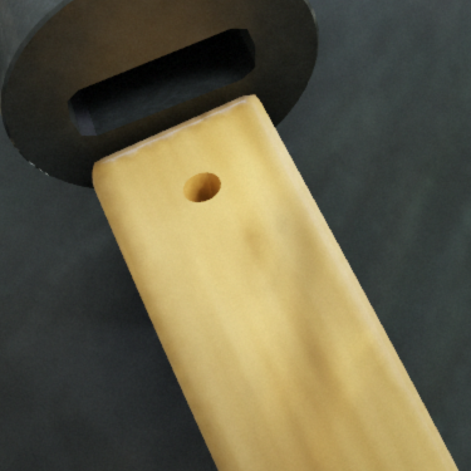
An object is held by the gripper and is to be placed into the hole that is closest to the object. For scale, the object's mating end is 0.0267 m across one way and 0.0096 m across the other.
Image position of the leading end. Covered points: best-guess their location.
(173, 140)
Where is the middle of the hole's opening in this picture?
(162, 84)
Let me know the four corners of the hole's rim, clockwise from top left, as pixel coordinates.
(59, 97), (247, 21), (263, 70), (82, 142)
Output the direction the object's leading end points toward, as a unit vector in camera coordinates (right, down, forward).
[-0.26, -0.68, 0.69]
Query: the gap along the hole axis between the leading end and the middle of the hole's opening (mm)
3.2 mm
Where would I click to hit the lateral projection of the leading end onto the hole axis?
(168, 100)
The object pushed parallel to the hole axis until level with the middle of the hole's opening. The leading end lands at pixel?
(167, 124)
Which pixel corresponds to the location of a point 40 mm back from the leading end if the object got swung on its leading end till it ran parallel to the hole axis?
(263, 375)
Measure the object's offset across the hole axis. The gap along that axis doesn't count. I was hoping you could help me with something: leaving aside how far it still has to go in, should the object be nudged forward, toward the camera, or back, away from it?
forward
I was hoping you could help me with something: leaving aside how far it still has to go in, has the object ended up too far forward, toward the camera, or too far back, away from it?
back
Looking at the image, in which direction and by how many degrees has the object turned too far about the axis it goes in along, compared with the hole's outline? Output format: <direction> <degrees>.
clockwise 2
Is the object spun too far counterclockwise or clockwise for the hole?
Clockwise
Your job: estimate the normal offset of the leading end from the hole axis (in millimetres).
8.8 mm
